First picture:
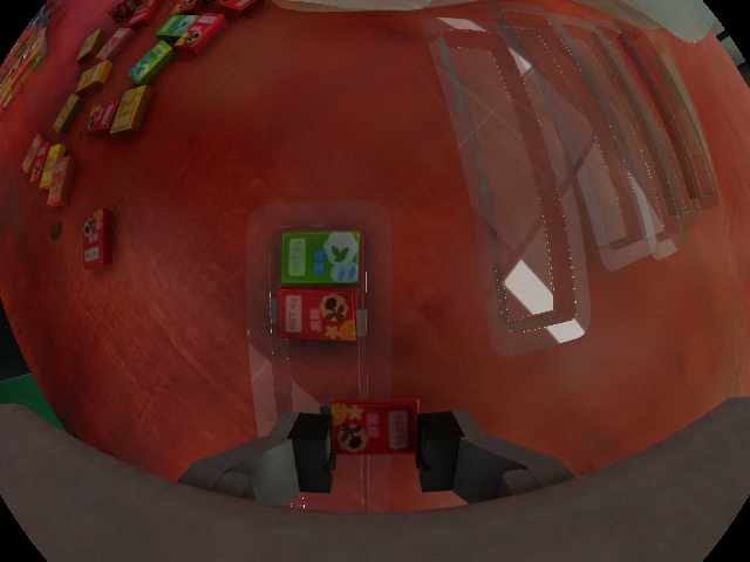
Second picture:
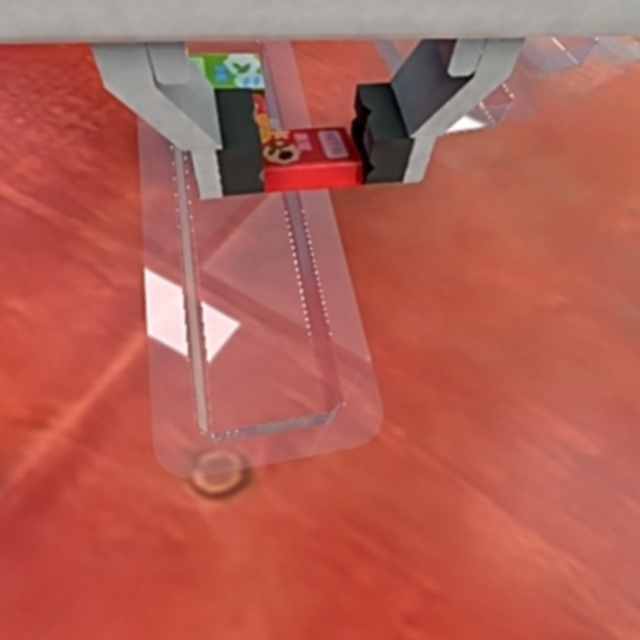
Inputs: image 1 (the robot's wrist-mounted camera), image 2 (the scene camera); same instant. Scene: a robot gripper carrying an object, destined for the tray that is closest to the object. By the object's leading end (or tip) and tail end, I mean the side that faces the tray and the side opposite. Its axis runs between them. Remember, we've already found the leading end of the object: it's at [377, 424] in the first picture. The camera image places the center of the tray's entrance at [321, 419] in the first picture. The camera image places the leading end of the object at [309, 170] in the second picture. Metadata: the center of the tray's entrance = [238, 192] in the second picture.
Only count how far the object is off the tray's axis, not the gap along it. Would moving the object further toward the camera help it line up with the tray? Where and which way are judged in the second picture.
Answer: Yes
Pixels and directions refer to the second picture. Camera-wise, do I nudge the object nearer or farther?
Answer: nearer
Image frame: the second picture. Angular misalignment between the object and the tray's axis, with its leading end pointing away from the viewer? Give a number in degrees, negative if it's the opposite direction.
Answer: -10
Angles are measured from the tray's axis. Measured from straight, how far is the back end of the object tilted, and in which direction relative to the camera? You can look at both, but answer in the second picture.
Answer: 10°, away from the camera
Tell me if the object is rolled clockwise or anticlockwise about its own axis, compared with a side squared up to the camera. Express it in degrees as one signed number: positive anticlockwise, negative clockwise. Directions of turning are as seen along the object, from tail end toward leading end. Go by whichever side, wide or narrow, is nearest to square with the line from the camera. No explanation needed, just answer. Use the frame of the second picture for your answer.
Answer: 10
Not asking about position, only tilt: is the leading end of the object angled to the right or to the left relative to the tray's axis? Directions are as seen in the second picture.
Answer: Right
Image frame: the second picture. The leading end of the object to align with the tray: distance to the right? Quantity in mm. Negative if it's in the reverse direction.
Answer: -17
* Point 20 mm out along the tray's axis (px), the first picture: [311, 451]
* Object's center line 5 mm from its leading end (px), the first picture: [377, 429]
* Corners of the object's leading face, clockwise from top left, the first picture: [333, 397], [420, 396], [419, 448], [334, 449]
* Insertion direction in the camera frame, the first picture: [-0.03, 0.00, 1.00]
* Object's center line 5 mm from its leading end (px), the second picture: [309, 152]
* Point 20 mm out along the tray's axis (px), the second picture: [233, 129]
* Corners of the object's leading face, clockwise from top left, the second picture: [252, 153], [352, 148], [367, 187], [260, 195]
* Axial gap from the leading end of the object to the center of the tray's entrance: 5 mm
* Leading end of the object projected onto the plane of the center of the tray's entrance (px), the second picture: [308, 185]
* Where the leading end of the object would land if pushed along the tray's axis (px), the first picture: [376, 416]
